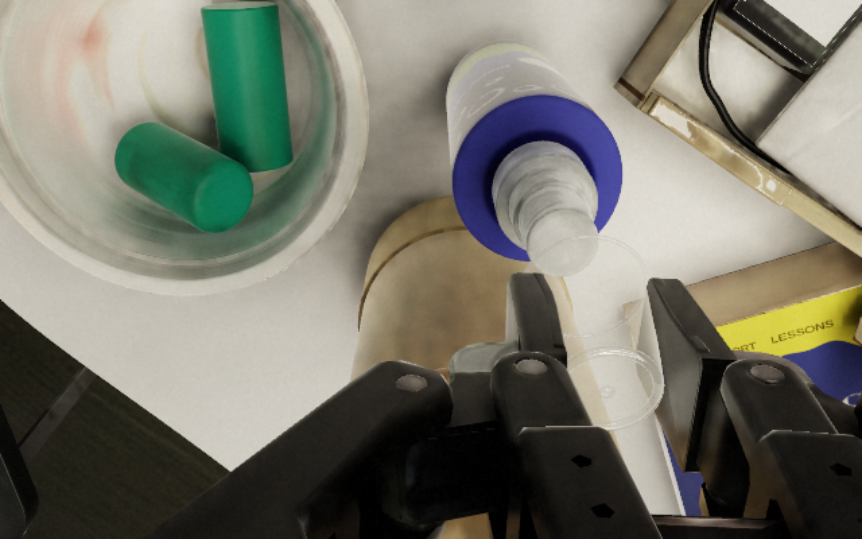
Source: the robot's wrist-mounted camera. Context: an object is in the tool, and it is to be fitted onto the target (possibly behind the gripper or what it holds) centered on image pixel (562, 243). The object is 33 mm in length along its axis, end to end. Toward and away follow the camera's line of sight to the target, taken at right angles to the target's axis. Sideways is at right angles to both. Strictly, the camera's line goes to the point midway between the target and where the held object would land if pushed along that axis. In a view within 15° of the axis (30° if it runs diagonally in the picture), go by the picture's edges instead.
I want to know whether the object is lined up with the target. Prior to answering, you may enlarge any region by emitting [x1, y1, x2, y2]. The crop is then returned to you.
[390, 199, 730, 539]
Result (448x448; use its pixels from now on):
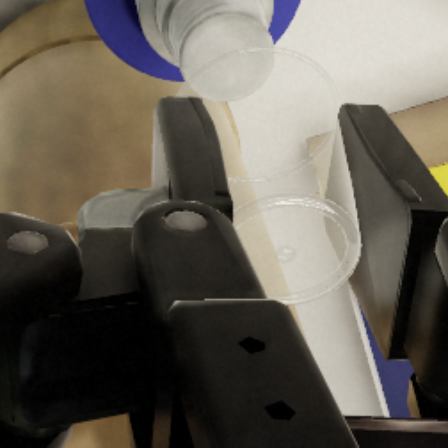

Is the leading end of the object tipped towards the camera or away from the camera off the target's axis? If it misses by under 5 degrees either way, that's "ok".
Towards

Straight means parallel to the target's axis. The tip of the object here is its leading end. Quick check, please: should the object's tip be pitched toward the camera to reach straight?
No

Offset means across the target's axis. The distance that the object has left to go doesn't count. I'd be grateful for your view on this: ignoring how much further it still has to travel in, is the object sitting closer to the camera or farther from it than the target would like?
farther

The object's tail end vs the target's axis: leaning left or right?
Left

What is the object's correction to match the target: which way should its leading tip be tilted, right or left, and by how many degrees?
Left, 6 degrees

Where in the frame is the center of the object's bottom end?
[255, 115]

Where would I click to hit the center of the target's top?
[227, 58]

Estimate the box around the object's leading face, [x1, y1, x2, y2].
[171, 44, 340, 180]

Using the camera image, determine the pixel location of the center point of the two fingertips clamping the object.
[264, 157]

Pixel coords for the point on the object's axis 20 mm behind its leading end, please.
[272, 194]

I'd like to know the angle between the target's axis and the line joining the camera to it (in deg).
22

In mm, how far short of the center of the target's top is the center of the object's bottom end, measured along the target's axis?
20 mm

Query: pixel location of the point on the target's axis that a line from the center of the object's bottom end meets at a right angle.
[245, 102]

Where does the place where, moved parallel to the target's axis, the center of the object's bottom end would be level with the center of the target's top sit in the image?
[236, 70]
